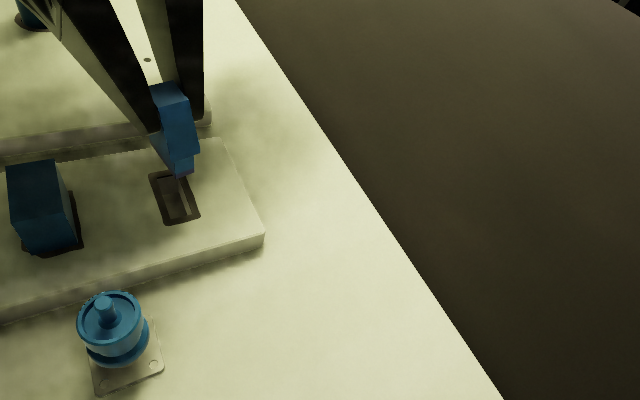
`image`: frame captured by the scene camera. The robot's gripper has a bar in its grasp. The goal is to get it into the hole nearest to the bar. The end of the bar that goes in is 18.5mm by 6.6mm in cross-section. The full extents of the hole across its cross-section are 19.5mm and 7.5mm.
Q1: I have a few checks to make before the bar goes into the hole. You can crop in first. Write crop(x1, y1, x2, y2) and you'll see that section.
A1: crop(80, 60, 270, 250)
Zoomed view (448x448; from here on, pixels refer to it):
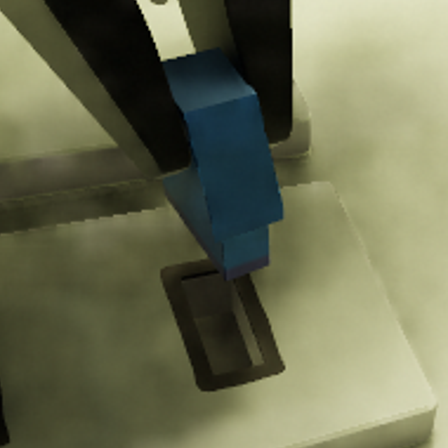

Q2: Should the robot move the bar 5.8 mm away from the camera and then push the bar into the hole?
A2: Not yet. That move goes the wrong way. Roll the bar 11.5° clockwise, as seen from its upper end. Move the bar 5.8 mm toward the camera. Then guide it straight in.

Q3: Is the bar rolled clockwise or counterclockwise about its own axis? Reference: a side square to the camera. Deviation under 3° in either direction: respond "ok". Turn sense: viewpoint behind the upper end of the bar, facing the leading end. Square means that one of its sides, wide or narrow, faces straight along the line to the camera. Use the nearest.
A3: Counterclockwise
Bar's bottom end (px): (216, 229)
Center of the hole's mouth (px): (221, 318)
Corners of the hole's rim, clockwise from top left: (178, 276), (229, 266), (266, 362), (212, 376)
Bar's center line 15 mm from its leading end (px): (208, 148)
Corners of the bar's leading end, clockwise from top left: (164, 194), (208, 181), (270, 264), (225, 281)
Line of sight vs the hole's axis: 39.0°
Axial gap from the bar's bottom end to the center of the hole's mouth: 13.0 mm
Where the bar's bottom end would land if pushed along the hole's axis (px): (222, 289)
